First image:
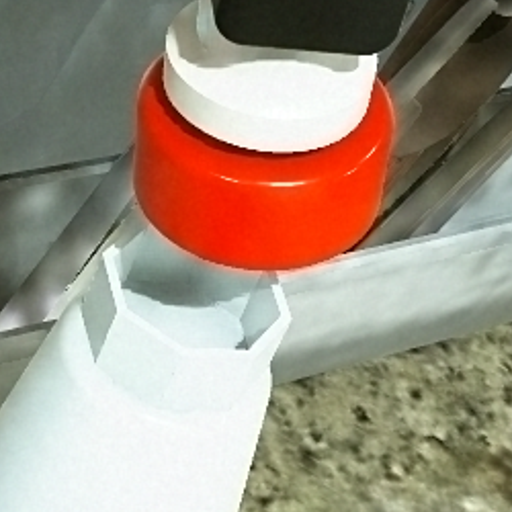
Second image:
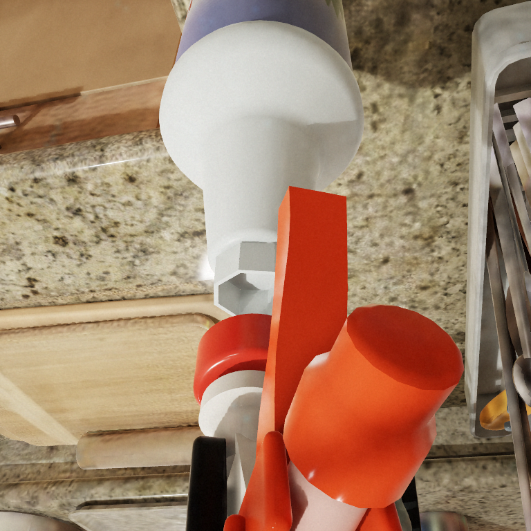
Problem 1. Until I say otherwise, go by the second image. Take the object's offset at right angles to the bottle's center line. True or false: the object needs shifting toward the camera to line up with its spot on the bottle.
True
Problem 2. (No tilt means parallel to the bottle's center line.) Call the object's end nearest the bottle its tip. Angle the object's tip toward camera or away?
toward
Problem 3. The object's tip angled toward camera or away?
away
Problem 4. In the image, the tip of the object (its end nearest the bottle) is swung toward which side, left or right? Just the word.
left
